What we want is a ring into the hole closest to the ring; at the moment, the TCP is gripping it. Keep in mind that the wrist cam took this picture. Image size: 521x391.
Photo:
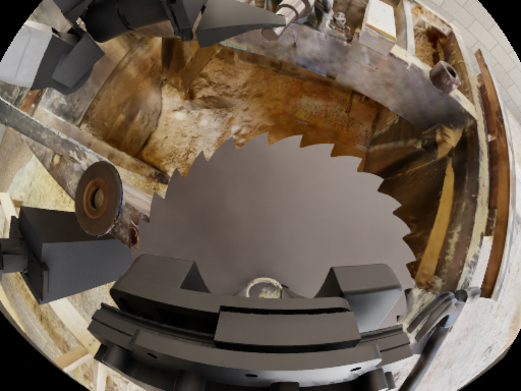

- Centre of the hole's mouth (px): (275, 298)
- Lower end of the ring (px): (264, 292)
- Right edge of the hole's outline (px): (292, 297)
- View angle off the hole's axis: 22 deg
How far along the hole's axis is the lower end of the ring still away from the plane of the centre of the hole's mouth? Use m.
Can't tell exactly at this size: about 0.011 to 0.031 m. A closer look would settle it.
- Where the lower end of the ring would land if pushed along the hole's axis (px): (264, 286)
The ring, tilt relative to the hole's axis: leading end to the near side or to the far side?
Near side
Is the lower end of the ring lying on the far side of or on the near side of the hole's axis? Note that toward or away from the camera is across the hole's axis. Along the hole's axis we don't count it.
Near side
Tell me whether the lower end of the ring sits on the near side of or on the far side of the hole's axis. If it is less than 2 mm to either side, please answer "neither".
Near side
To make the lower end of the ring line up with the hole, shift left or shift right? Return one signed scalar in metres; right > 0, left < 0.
0.009
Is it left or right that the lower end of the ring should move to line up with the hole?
Right
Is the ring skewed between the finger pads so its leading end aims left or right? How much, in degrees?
Unclear from this view: somewhere between 45 deg left and 11 deg right. I'd look again from closer, or from another side.
